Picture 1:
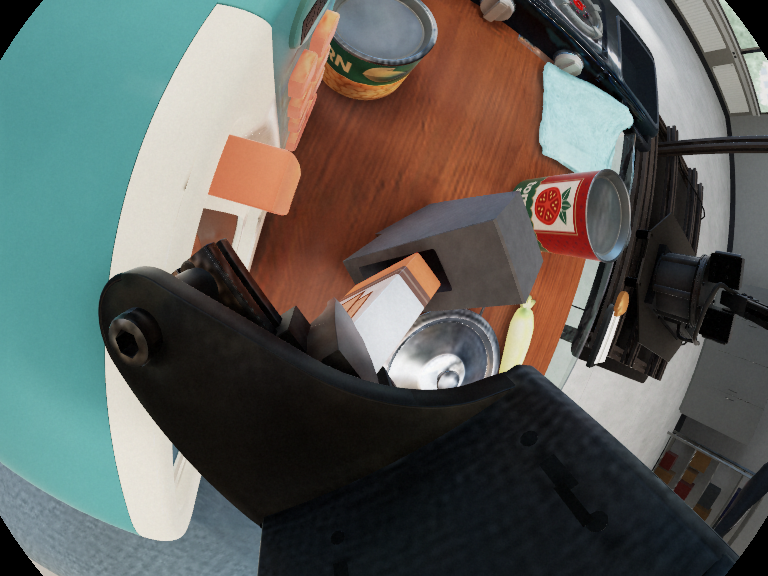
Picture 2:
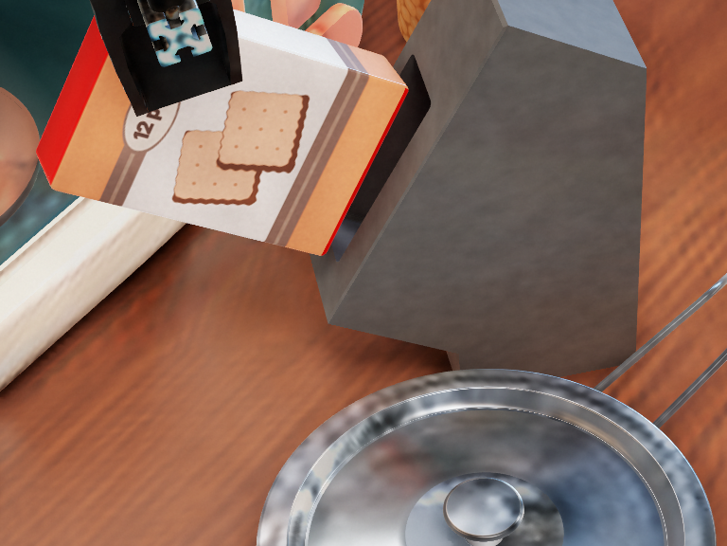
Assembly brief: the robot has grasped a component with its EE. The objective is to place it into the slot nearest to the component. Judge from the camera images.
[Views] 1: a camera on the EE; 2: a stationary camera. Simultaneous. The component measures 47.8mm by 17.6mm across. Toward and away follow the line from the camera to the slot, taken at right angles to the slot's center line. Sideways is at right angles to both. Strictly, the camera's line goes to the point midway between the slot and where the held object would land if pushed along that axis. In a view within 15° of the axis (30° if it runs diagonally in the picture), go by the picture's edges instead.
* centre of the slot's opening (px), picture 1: (401, 277)
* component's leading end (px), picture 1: (395, 283)
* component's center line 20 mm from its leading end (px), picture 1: (371, 309)
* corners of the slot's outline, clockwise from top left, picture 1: (358, 267), (434, 248), (453, 290), (375, 300)
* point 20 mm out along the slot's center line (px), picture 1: (375, 300)
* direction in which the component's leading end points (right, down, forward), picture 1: [0.52, -0.57, 0.64]
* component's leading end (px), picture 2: (356, 157)
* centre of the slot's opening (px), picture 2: (374, 159)
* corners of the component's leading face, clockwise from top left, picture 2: (386, 55), (412, 89), (326, 259), (303, 221)
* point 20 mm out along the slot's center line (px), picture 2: (300, 139)
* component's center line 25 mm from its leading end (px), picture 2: (266, 132)
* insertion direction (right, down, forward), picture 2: [0.88, 0.21, 0.43]
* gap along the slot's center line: 0.005 m
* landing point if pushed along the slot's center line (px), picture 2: (373, 162)
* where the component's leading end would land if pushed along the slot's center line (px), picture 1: (400, 278)
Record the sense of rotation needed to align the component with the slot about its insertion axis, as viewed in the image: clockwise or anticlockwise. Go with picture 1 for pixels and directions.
clockwise
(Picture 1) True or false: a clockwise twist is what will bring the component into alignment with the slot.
True
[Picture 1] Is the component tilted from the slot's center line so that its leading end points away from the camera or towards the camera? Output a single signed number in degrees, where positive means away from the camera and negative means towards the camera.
1
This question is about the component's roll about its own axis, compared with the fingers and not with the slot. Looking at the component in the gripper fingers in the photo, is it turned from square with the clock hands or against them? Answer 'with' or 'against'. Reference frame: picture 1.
against
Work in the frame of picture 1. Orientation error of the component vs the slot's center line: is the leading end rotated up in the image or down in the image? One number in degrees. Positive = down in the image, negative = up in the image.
-5
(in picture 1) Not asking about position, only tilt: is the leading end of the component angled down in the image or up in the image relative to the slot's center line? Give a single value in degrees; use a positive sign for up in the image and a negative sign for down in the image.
5
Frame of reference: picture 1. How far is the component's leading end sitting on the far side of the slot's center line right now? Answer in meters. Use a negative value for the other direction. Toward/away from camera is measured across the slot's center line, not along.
0.001
